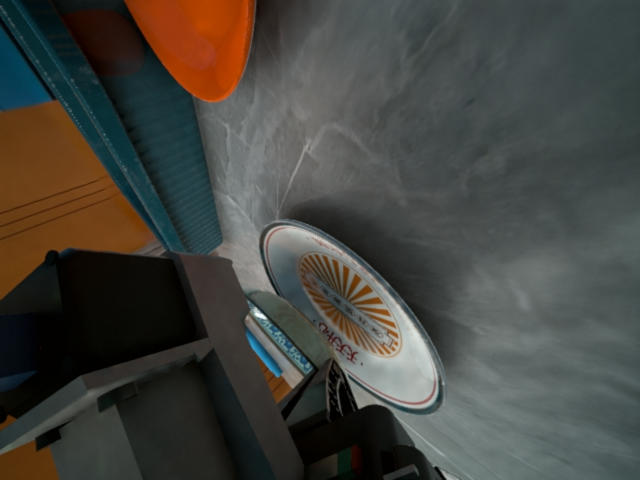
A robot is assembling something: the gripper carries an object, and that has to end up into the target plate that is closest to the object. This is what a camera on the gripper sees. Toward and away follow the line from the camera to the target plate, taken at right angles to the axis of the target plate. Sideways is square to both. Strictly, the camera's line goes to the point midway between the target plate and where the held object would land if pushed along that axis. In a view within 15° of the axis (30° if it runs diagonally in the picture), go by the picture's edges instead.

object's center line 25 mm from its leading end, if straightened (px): (284, 349)
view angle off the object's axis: 80°
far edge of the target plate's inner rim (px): (308, 337)
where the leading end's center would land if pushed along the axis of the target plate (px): (313, 321)
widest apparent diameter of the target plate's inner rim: 245 px
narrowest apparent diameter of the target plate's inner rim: 88 px

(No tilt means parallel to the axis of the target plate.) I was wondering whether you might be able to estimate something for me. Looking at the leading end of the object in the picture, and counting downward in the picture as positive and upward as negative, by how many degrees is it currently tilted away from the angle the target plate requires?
-3°

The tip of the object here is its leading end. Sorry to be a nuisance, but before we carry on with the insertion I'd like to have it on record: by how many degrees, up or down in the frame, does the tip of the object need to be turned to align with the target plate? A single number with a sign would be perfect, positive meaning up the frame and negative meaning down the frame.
-3°
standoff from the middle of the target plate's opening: 9.6 mm
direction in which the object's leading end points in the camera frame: [0.67, -0.60, 0.45]
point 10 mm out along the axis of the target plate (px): (320, 328)

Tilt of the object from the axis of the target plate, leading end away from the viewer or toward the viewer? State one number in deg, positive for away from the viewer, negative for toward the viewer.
-5

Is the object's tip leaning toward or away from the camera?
It's leaning toward the camera.

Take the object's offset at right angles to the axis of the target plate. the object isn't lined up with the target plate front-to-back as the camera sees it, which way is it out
back, away from the camera

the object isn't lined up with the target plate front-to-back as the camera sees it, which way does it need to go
forward, toward the camera
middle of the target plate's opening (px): (329, 319)
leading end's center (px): (306, 328)
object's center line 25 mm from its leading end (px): (285, 351)
